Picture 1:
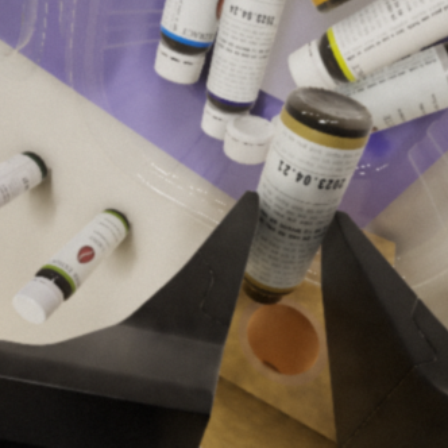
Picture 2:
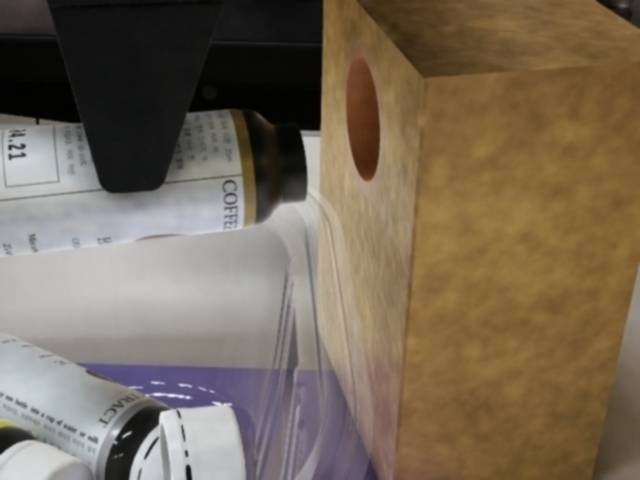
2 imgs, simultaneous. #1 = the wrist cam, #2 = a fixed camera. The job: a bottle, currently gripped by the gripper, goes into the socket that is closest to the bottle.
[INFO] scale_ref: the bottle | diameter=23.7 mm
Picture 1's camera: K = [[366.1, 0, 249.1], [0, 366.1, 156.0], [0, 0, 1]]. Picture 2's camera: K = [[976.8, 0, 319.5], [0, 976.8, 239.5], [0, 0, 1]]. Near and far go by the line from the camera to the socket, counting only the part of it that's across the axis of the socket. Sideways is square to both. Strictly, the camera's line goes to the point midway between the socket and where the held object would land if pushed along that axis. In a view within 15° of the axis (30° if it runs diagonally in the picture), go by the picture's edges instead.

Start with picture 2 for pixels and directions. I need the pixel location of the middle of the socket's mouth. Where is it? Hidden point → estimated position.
(362,119)
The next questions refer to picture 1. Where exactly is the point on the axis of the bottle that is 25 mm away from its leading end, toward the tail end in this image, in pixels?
(283,232)
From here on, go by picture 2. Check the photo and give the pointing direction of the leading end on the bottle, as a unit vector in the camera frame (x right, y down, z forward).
[0.97, -0.12, 0.19]
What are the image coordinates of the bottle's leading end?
(298,162)
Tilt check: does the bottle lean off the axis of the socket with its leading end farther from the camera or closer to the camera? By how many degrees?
1° closer
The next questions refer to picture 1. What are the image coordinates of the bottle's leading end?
(263,284)
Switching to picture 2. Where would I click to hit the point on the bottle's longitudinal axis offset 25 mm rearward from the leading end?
(173,175)
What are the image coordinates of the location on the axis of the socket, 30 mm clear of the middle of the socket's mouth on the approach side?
(222,130)
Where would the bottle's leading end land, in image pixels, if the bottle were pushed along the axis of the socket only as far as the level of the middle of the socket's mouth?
(378,155)
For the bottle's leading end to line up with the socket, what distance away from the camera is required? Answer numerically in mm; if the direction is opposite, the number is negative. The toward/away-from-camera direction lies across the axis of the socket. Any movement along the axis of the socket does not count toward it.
10.8
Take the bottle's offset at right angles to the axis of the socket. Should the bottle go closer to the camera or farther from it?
Farther
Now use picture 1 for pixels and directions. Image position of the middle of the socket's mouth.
(283,336)
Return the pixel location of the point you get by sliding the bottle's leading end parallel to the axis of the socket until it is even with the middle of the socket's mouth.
(252,314)
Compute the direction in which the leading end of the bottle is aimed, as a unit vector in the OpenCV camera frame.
[-0.23, 0.84, 0.50]
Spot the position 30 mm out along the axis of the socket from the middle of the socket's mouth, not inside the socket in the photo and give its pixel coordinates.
(308,281)
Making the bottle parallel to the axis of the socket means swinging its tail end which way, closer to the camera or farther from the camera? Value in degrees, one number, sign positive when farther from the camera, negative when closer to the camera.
-1
